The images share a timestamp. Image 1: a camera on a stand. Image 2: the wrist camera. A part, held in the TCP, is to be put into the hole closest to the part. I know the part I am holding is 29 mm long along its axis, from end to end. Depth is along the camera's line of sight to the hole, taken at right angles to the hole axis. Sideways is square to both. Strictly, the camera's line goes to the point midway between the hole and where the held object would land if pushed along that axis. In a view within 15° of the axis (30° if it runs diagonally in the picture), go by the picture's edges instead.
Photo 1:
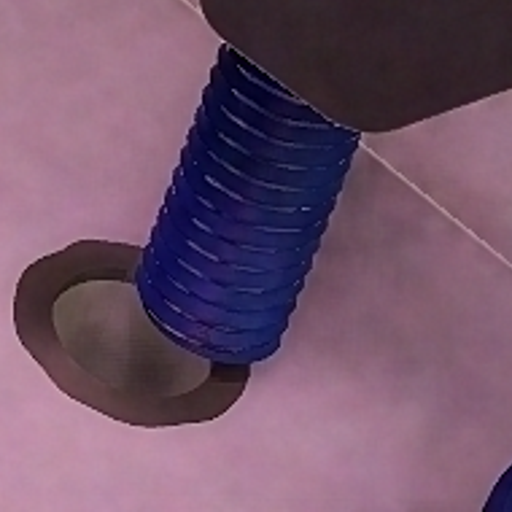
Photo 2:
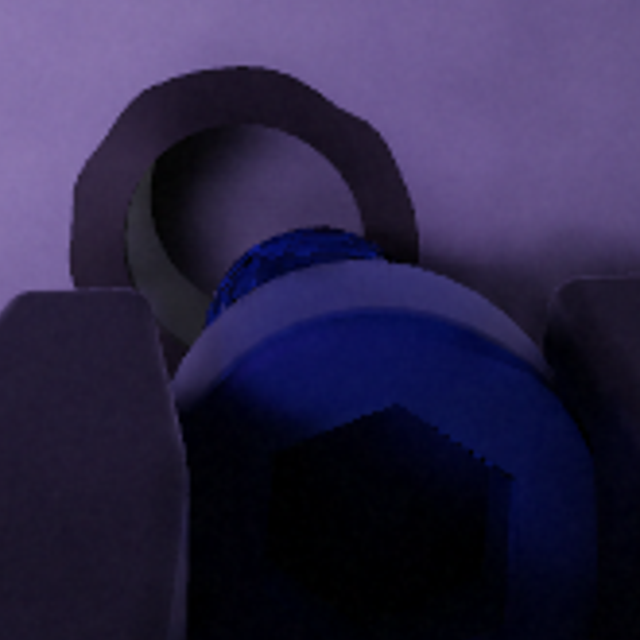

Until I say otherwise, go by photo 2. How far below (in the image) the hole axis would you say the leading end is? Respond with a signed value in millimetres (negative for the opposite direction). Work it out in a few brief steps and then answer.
Leading end at (317,339), hole at (243,245)
Gap along the axis ≈ 0.8 mm
Pushed straight in, it lands at (318,334)
Its miss has a component of 87.1 px down in the image
Scale that way ≈ 27.6 px/mm
Offset = 87.1 / 27.6 = 3.2 mm
Answer: 3.2
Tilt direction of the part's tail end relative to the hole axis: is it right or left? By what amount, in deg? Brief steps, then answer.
Leading end at (317,339)
20 mm back along its center line: (352,470)
If it were straight, that would be at (280,479)
The difference has a component of 72.2 px right
At about 33.03 px/mm, that's 72.2 / 33.03 = 2.2 mm
Its tail end leans asin(2.2 / 20) = 6° that way, so its leading end points left
Answer: 6 deg right
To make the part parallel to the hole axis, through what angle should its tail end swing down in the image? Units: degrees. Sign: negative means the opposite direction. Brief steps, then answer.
Leading end at (317,339)
20 mm back along its center line: (352,470)
If it were straight, that would be at (280,479)
The difference has a component of 10.9 px up in the image
At about 33.04 px/mm, that's 10.9 / 33.04 = 0.3 mm
Its tail end leans asin(0.3 / 20) = 1° that way, so its leading end points down in the image
Answer: 1
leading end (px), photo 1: (206,311)
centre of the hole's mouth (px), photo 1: (133,331)
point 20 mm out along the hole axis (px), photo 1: (248,48)
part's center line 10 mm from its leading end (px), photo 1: (264,161)
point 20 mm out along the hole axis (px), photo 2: (192,366)
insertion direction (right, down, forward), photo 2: [0.15, 0.02, 0.99]
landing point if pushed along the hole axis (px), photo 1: (202,321)
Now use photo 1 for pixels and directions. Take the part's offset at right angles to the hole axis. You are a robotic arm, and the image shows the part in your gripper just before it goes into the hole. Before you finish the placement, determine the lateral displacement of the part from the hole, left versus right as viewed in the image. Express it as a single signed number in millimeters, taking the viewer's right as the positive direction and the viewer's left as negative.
+3.1 mm
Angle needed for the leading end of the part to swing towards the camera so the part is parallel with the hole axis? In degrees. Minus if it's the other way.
-6
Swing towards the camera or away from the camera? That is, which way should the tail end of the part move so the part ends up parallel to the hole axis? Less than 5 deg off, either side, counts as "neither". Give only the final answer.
towards
